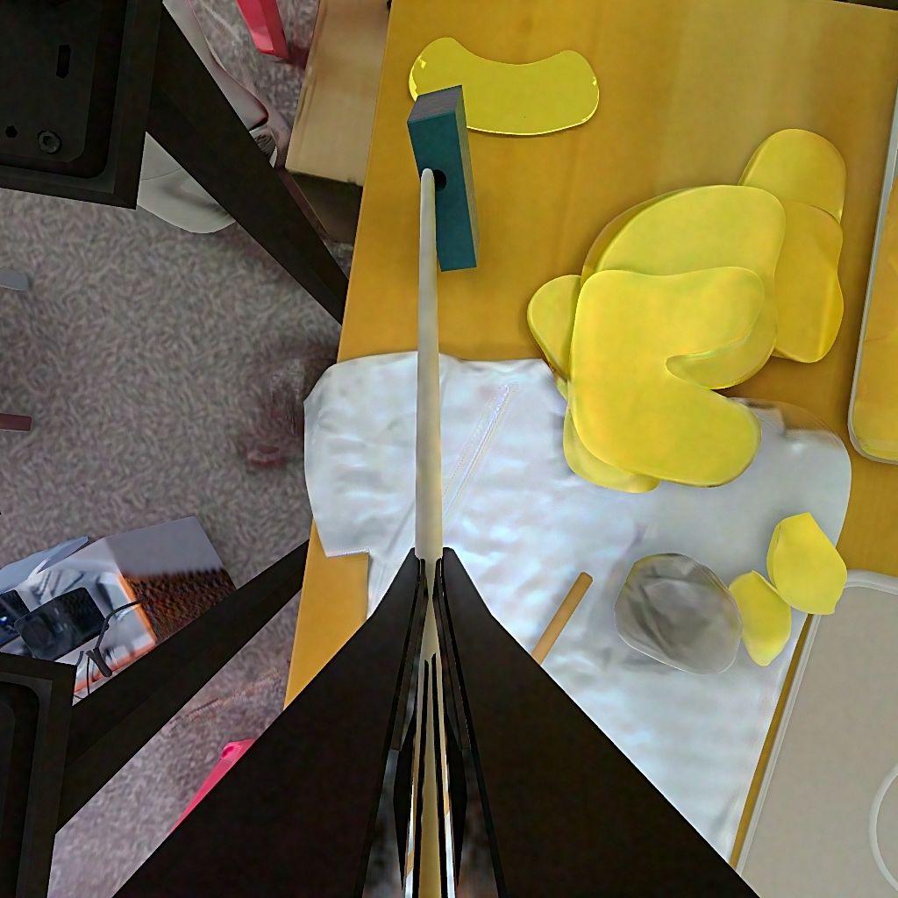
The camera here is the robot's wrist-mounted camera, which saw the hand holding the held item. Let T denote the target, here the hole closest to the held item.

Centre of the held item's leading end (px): (427, 172)
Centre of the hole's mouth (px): (437, 180)
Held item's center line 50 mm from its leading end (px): (428, 281)
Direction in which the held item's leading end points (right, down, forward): [-0.02, -0.96, 0.27]
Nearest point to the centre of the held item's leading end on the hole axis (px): (435, 188)
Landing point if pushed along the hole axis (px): (429, 164)
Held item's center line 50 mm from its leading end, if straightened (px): (405, 247)

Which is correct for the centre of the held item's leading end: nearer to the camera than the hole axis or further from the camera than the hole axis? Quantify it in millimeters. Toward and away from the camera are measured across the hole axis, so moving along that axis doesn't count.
Nearer, 4.0 mm

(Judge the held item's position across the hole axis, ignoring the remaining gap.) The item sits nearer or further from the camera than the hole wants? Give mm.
Nearer, 4.0 mm.

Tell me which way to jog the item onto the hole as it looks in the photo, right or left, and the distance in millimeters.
Right, 4.3 millimeters

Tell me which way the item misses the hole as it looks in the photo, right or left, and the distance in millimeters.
Left, 4.3 millimeters

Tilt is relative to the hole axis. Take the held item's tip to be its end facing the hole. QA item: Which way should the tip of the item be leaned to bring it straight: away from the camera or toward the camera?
The tip should be leaned 11° away from the camera.

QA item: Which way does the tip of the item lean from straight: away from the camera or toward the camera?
The tip leans 11° toward the camera.

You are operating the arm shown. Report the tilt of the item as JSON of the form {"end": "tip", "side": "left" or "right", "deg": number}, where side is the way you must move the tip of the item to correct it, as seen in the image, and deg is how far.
{"end": "tip", "side": "right", "deg": 11}
